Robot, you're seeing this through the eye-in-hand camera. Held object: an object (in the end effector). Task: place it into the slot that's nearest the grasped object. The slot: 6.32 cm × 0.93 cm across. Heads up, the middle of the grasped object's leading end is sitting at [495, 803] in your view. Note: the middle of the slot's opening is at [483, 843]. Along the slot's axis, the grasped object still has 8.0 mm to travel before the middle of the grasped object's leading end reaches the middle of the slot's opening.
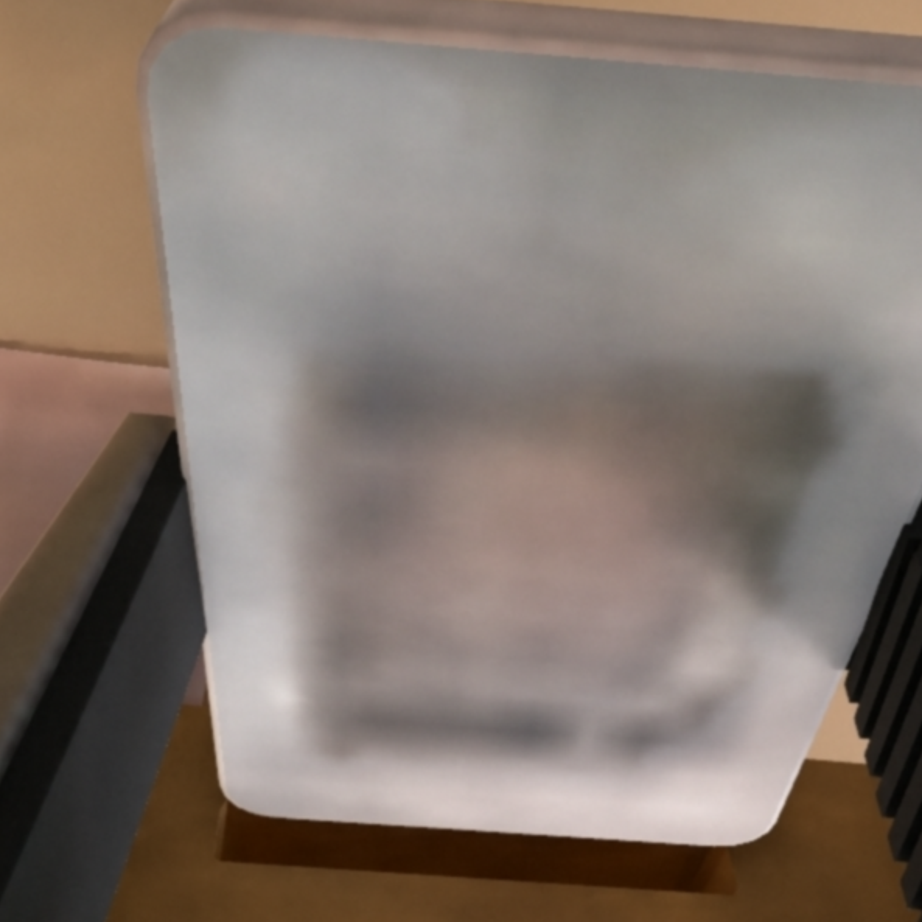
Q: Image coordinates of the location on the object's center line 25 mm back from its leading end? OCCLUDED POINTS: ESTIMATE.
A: [516, 670]

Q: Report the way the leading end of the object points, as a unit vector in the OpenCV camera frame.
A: [-0.08, 0.77, 0.63]

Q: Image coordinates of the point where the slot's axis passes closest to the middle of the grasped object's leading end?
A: [497, 803]

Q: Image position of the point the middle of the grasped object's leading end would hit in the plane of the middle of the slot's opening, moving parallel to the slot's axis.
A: [481, 843]

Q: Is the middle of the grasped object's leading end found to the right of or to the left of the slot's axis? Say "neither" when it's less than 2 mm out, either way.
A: neither

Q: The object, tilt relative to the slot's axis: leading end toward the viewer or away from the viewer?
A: Away

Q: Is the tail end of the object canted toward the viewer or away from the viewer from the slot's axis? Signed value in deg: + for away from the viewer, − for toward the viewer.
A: -6

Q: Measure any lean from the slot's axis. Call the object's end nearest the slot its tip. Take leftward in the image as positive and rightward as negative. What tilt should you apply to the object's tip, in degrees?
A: 5°

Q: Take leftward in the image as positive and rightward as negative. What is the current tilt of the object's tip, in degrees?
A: -5°

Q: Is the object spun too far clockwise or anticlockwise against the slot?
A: clockwise

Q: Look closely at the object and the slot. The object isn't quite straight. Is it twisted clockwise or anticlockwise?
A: clockwise
